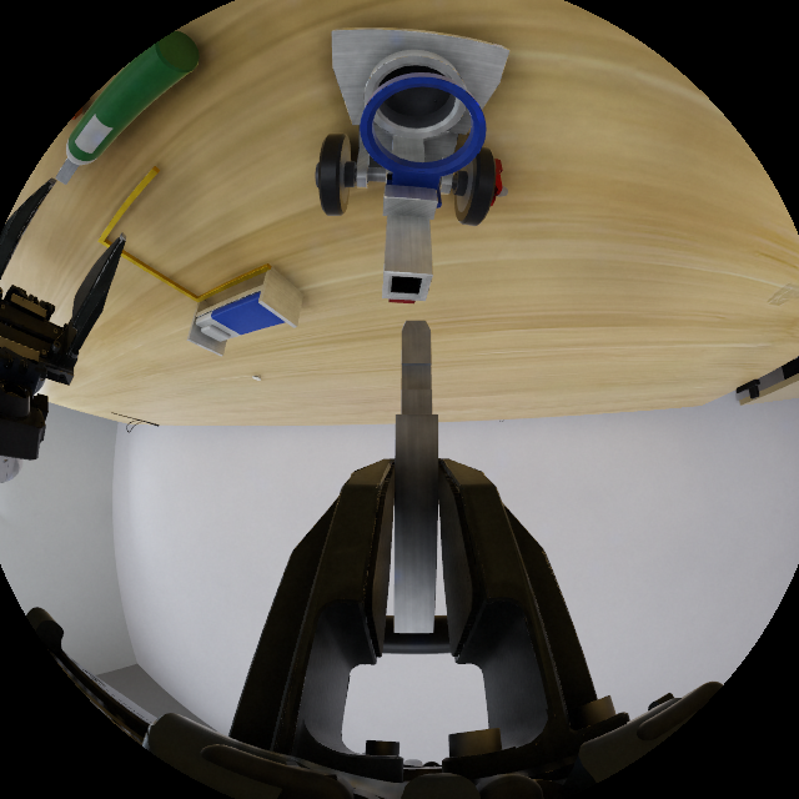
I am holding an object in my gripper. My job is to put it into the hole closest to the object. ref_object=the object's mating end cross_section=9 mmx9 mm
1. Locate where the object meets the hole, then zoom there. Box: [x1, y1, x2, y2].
[330, 260, 500, 430]
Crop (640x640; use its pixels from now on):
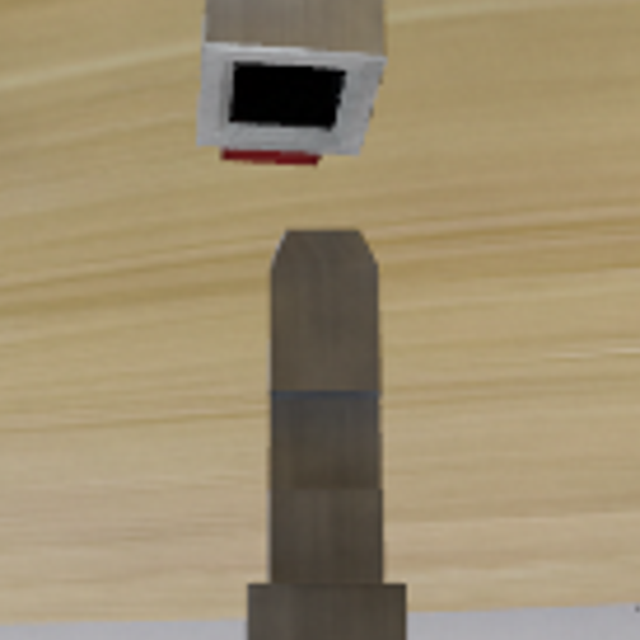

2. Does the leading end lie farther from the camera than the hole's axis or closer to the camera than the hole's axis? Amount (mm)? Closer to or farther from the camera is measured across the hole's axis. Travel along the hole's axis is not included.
Farther, 6.8 mm

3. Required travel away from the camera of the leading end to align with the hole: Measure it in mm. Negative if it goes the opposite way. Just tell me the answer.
-6.8
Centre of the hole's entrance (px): (286, 105)
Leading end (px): (322, 242)
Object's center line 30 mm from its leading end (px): (324, 589)
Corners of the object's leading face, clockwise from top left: (280, 223), (366, 224), (362, 260), (281, 260)
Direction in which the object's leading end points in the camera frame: [0.01, -0.98, 0.20]
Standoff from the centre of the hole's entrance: 9.8 mm
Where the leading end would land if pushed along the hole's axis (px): (321, 148)
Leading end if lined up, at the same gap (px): (285, 202)
